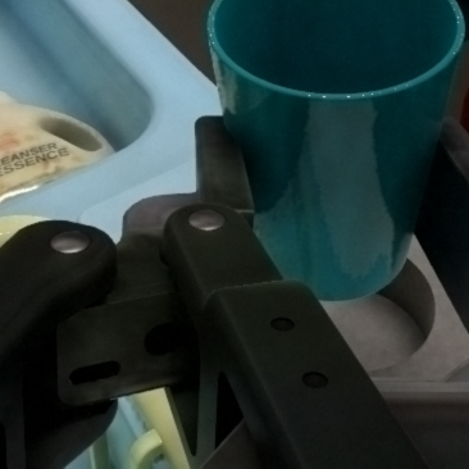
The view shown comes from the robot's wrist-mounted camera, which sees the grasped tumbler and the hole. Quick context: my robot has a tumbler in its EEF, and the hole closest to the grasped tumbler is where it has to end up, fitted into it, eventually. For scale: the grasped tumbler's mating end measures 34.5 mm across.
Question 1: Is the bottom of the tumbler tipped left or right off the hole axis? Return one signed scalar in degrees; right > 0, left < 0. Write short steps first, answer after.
Bottom at (327, 239)
50 mm back along its center line: (332, 33)
If it were straight, that would be at (331, 32)
The difference has a component of 1.2 px right
At about 6.22 px/mm, that's 1.2 / 6.22 = 0.2 mm
Its tail end leans asin(0.2 / 50) = 0° that way
Answer: 0
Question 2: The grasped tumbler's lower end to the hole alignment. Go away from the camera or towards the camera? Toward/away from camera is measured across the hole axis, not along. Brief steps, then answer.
Bottom at (327, 239), hole at (349, 299)
Gap along the axis ≈ 28.7 mm
Pushed straight in, it lands at (325, 330)
Its miss has a component of 33.1 px towards the camera
Scale that way ≈ 3.76 px/mm
Offset = 33.1 / 3.76 = 8.8 mm
Answer: Away
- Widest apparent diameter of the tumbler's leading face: 161 px
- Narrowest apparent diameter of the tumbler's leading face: 119 px
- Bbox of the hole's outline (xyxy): [265, 236, 435, 371]
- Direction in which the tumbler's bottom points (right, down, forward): [0.10, 0.79, 0.60]
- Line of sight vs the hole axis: 38 degrees
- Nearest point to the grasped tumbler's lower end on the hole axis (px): (352, 208)
